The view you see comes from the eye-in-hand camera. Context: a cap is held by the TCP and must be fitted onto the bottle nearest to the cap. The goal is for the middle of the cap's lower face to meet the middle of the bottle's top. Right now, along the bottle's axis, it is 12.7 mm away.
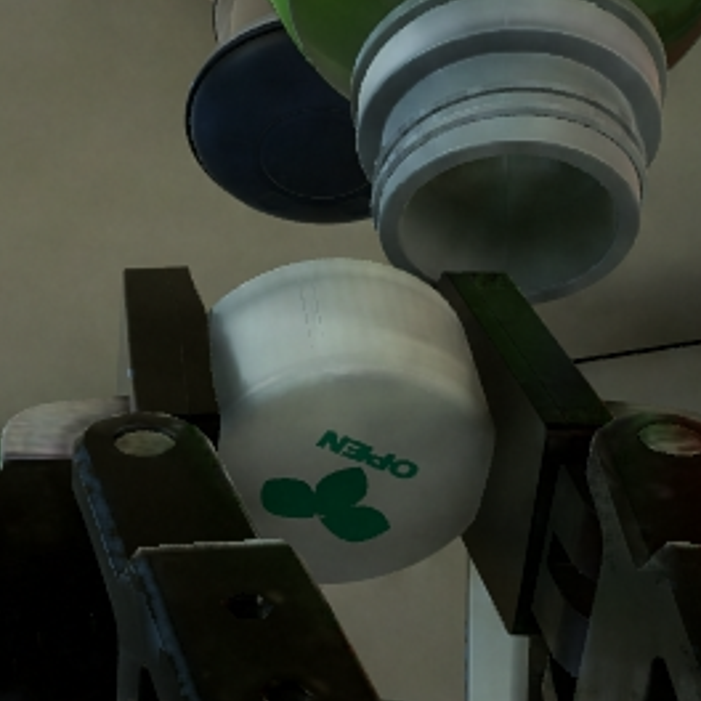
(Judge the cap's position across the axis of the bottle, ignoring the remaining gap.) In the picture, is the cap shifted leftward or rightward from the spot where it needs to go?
It's shifted leftward.
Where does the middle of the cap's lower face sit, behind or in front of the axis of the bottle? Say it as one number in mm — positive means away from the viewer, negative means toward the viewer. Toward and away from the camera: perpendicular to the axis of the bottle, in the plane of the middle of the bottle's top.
7.5
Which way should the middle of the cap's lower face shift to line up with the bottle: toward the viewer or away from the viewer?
toward
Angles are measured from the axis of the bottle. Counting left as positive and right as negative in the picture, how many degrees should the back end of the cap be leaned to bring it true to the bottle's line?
11°
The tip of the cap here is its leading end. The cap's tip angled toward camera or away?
away
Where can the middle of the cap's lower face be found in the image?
(319, 370)
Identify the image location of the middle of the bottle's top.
(506, 230)
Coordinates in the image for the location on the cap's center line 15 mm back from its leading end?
(340, 469)
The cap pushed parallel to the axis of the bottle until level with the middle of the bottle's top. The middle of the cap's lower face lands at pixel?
(326, 276)
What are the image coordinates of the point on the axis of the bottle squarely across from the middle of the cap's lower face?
(507, 328)
